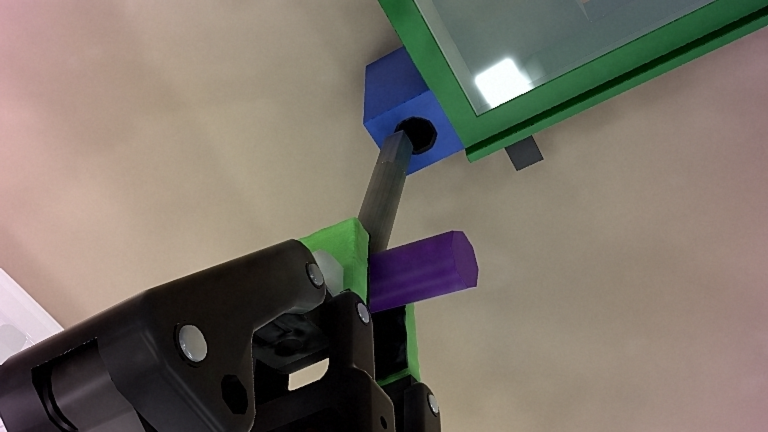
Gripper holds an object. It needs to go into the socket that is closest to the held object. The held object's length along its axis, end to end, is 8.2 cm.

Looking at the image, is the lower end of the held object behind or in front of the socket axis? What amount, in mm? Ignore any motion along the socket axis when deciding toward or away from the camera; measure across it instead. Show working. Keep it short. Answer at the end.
Leading end at (400, 138), socket at (415, 136)
Gap along the axis ≈ 3.9 mm
Pushed straight in, it lands at (399, 133)
Its miss has a component of 3.8 px toward the viewer
Scale that way ≈ 2.39 px/mm
Offset = 3.8 / 2.39 = 1.6 mm
Answer: 1.6 mm in front
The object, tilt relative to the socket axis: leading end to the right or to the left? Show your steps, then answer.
Leading end at (400, 138)
50 mm back along its center line: (372, 231)
If it were straight, that would be at (404, 223)
The difference has a component of 32.5 px to the left
At about 3.31 px/mm, that's 32.5 / 3.31 = 9.8 mm
Its rear end leans asin(9.8 / 50) = 11° that way, so its leading end points to the right
Answer: Right
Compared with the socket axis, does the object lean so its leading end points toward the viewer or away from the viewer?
Toward
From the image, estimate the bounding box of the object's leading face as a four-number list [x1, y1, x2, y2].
[387, 127, 413, 149]
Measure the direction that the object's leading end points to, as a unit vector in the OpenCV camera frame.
[0.19, -0.65, 0.74]
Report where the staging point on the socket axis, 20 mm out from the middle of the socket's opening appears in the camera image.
(417, 165)
